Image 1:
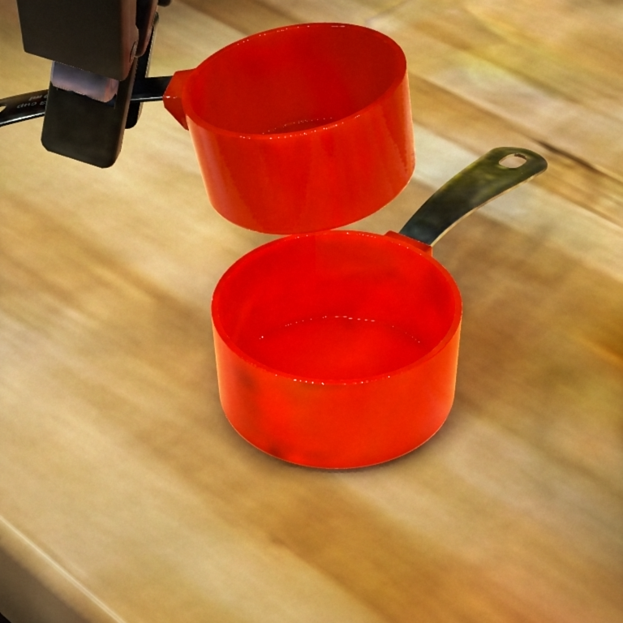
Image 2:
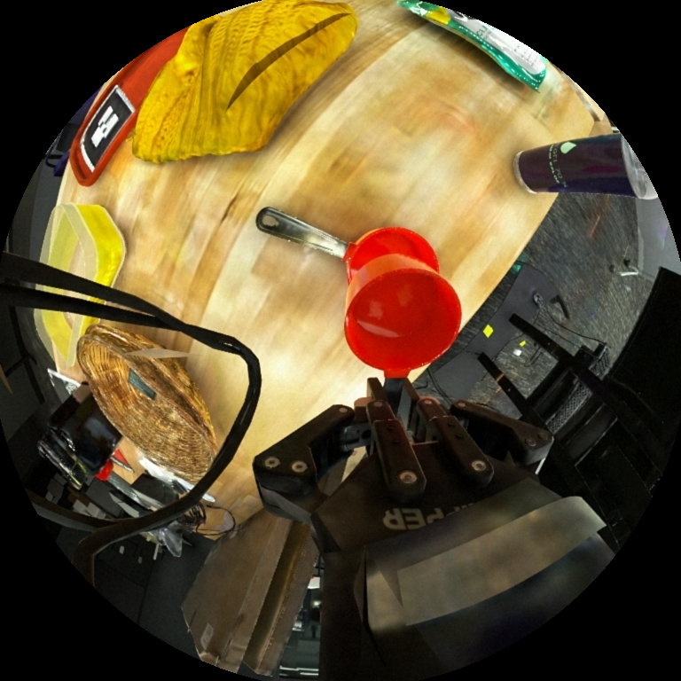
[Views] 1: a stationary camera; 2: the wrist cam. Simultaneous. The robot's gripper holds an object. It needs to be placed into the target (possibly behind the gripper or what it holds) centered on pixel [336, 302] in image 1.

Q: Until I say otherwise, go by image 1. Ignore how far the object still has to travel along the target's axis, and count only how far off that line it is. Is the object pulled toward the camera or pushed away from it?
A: pushed
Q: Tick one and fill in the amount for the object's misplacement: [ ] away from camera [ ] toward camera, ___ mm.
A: Away from camera, 10 mm
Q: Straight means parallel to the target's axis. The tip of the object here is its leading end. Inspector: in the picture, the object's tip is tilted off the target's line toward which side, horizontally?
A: Right
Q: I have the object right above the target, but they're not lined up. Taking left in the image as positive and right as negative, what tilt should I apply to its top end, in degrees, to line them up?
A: -8.6°
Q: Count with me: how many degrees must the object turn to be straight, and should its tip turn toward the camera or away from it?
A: 2.1 degrees, away from the camera.
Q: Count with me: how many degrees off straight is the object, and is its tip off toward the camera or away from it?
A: 2.1 degrees, toward the camera.
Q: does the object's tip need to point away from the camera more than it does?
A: yes
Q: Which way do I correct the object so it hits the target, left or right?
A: right
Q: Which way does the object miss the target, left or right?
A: left
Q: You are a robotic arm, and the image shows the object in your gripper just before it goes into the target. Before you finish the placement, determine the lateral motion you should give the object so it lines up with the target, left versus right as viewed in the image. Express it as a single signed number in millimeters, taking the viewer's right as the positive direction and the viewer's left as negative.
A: +7 mm
